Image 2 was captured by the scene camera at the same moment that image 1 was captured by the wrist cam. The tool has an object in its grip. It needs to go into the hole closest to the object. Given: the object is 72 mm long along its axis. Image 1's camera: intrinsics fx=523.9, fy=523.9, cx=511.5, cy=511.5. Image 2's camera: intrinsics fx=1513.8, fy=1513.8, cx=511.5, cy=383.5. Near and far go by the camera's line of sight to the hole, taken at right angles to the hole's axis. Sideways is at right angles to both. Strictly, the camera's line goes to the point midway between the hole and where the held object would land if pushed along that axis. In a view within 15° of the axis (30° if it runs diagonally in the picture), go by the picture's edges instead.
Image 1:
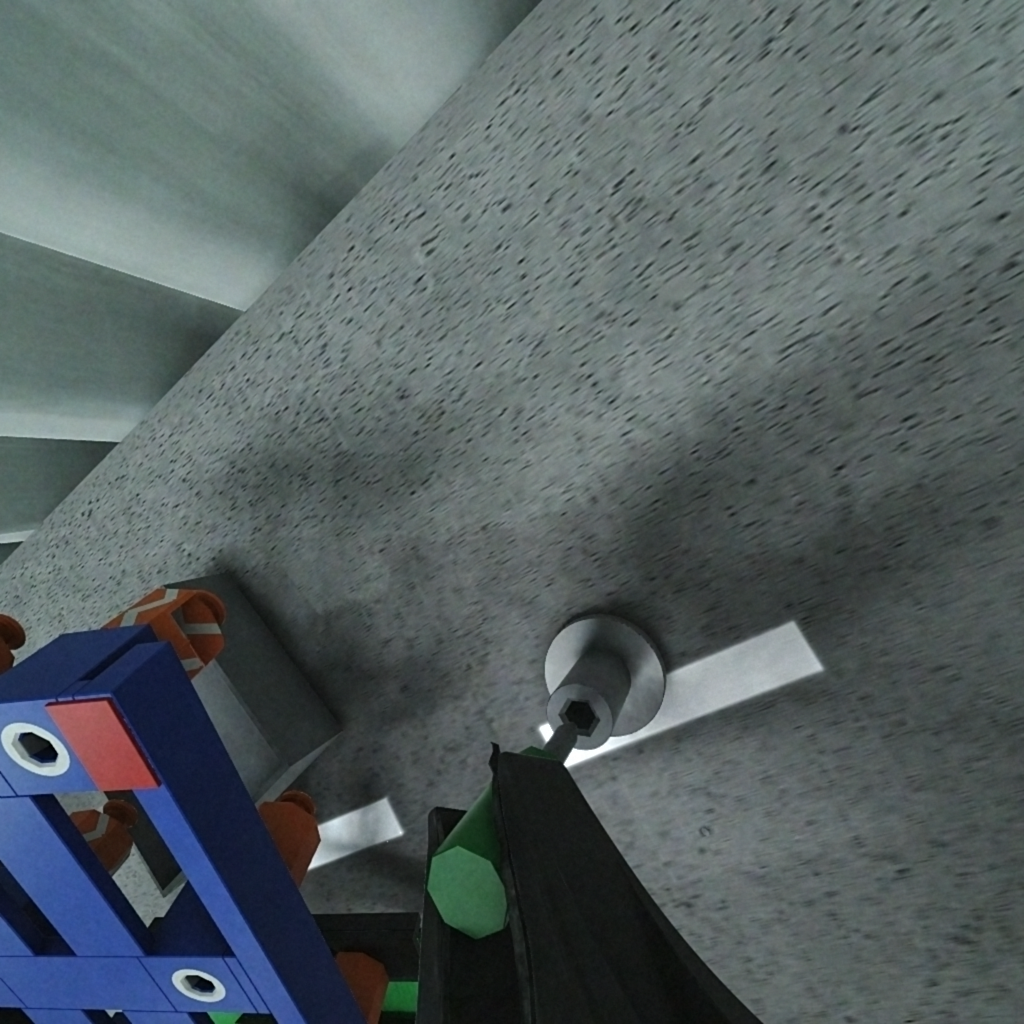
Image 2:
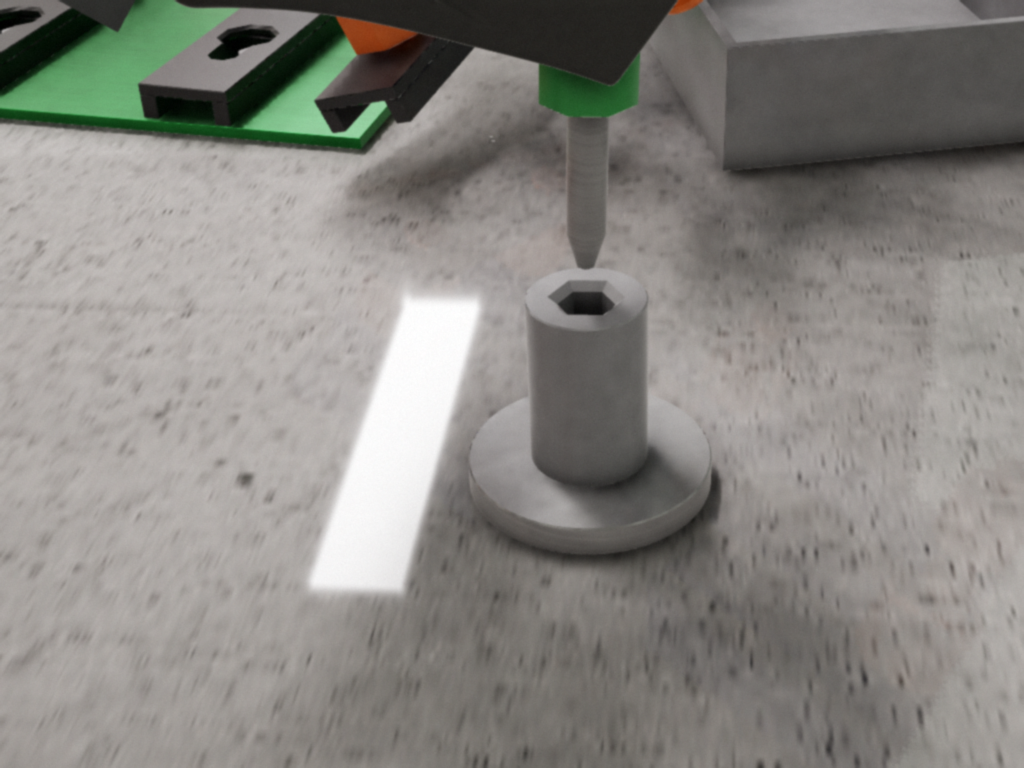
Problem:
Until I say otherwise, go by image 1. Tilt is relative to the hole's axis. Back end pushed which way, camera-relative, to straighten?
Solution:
Away from the camera.
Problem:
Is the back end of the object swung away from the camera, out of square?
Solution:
No
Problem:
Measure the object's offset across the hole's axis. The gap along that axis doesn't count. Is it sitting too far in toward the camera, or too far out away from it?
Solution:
Too far out away from it
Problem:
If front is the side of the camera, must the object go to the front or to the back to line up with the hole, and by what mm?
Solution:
To the front, 0.6 mm.
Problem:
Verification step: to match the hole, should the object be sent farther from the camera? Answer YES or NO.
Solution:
NO
